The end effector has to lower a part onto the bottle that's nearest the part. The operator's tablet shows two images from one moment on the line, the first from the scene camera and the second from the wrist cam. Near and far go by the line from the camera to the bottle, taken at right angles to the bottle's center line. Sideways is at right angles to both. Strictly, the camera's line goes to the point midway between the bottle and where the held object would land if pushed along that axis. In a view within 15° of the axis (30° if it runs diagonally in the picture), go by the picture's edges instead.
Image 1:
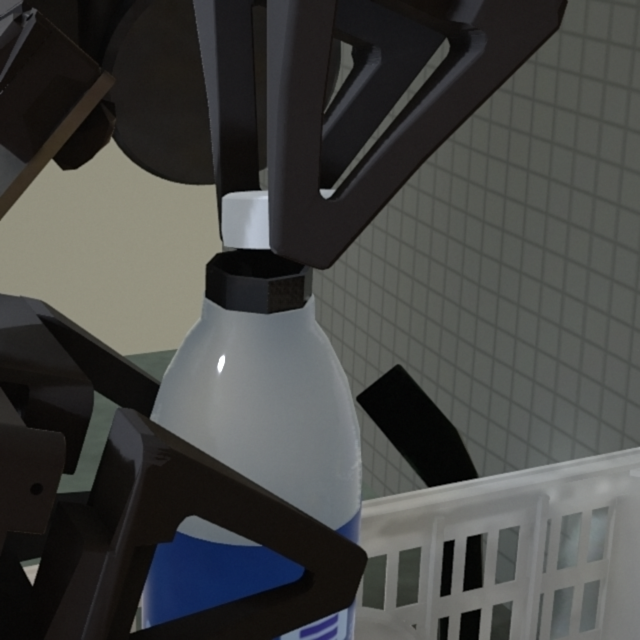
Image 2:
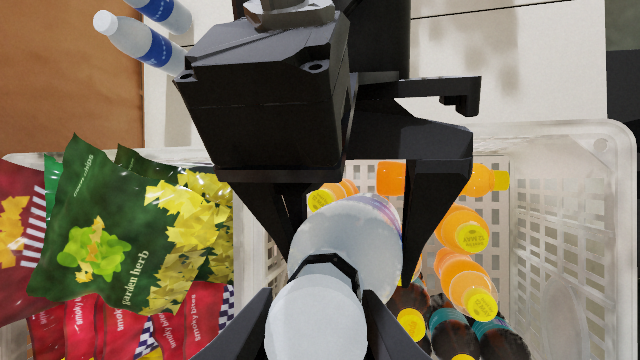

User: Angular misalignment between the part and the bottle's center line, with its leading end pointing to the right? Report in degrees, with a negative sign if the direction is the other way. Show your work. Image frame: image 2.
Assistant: Leading end at (316, 320)
10 mm back along its center line: (315, 336)
If it were straight, that would be at (308, 334)
The difference has a component of 7.3 px to the right
At about 3.6 px/mm, that's 7.3 / 3.6 = 2.0 mm
Its rear end leans asin(2.0 / 10) = 12° that way, so its leading end points to the left
So: -12
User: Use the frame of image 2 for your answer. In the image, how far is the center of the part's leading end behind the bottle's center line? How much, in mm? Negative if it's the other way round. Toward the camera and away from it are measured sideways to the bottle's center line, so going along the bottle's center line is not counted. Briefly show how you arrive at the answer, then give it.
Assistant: Image 2: leading end at (316, 320), bottle at (322, 294)
Image 1: leading end at (287, 243), bottle at (259, 263)
Let g be the gap along the axis, d the offset away from image 2's camera, and s the offset to the right in image 2
s ≈ 2.5 mm
In image 2 it looks 7.4 mm out along the axis: 0.39 g + 0.92 d - 0.03 s = 7.4
In image 1 it looks 4.7 mm out along the axis: 0.95 g - 0.03 d + 0.3 s = 4.7
Solving: g = 4.4 mm, d = 6.3 mm
So: 6.3
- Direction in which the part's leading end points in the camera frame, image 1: [0.03, 0.99, 0.13]
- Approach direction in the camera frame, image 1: [-0.03, 0.94, 0.33]
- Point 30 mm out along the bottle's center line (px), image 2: (295, 337)
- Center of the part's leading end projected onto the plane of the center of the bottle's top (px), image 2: (319, 314)
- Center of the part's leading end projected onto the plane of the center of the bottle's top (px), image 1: (287, 261)
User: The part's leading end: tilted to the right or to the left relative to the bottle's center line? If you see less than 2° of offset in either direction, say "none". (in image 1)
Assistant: Right
